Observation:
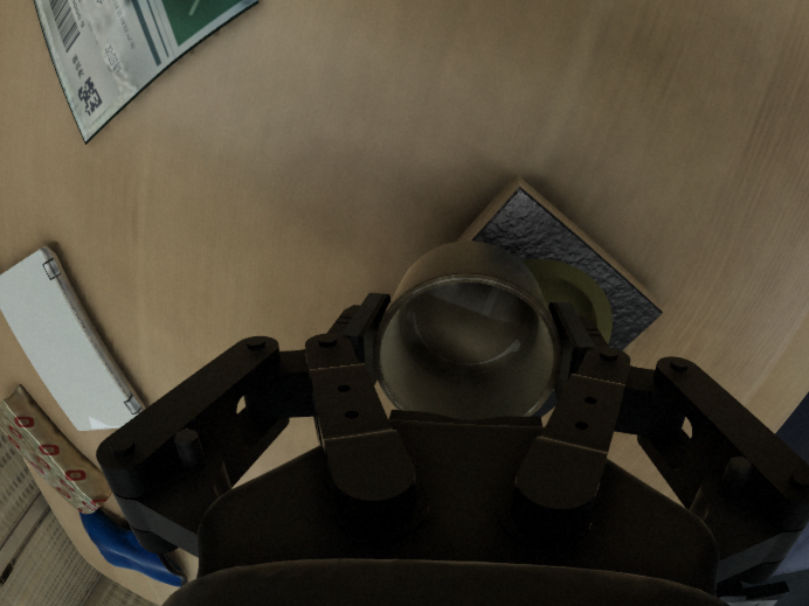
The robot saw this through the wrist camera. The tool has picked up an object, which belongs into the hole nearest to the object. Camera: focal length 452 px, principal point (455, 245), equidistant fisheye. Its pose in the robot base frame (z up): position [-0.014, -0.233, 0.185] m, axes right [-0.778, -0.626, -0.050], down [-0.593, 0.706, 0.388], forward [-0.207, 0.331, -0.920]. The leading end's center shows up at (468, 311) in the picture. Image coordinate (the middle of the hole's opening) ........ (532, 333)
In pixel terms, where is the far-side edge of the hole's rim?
(534, 383)

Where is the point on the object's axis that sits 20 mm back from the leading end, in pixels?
(468, 335)

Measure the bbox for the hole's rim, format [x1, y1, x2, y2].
[466, 274, 597, 384]

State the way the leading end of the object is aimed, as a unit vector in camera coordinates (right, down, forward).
[0.04, -0.26, 0.96]

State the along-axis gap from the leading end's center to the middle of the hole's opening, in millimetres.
20.2

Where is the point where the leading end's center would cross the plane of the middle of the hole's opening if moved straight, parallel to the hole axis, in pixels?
(470, 286)

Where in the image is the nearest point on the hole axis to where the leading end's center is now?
(537, 361)

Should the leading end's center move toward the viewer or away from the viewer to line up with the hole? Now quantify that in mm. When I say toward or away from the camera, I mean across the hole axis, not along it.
26.1 mm away

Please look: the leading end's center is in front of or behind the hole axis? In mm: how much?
26.1 mm in front

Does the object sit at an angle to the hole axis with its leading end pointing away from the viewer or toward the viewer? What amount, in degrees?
7.4° away

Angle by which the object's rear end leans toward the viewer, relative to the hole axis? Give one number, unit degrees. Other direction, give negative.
+7.4

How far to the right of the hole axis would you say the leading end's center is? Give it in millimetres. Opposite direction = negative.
-24.8

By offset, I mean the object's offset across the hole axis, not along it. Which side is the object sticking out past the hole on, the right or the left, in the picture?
left

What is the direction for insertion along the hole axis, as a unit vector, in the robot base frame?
[0.00, 0.00, -1.00]

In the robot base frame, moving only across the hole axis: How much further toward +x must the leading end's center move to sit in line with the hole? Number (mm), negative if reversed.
-36.0

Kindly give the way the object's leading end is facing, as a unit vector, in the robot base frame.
[-0.08, 0.11, -0.99]

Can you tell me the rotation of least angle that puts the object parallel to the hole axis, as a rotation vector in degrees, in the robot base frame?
[-6, -4, 0]
